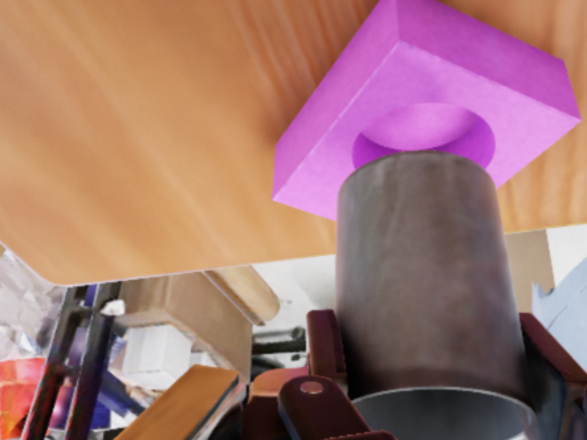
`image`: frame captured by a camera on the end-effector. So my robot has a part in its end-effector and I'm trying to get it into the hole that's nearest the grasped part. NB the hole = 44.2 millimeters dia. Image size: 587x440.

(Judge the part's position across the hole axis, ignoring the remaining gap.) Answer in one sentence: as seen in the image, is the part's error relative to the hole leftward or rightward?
Its error is leftward.

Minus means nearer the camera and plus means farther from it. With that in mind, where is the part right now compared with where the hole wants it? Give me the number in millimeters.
-13.6 mm

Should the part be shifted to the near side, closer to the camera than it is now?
No

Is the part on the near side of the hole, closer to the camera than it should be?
Yes
